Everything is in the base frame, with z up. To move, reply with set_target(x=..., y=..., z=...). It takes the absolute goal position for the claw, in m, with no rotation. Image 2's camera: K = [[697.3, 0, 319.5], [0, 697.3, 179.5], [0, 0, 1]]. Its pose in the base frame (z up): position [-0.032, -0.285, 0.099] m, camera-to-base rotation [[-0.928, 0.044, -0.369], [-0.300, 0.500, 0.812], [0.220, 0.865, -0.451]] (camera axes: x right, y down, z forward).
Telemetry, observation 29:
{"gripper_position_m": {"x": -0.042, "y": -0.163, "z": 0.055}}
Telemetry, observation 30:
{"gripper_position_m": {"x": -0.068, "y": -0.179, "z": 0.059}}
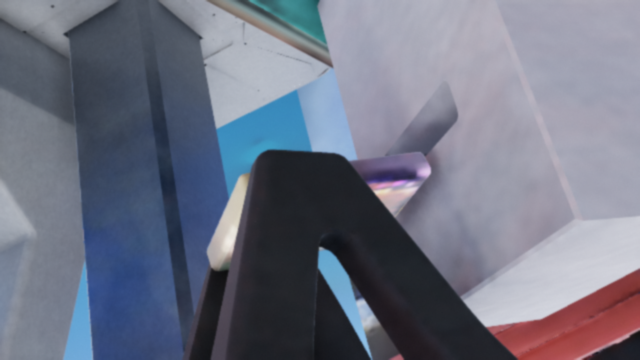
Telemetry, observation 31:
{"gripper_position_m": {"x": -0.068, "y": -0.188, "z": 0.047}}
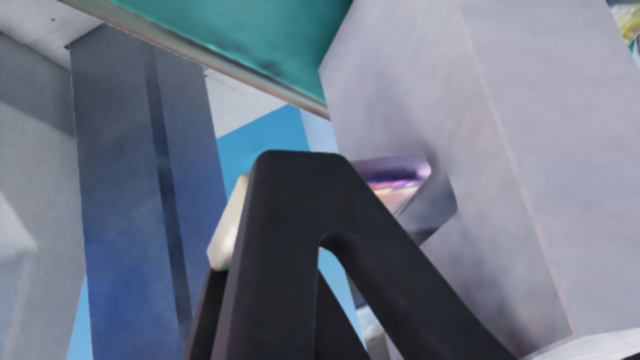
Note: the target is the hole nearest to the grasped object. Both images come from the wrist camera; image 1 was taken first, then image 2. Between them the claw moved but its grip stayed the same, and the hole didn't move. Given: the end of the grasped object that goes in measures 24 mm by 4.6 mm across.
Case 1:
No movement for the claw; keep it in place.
set_target(x=-0.068, y=-0.188, z=0.047)
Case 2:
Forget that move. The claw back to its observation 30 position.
set_target(x=-0.068, y=-0.179, z=0.059)
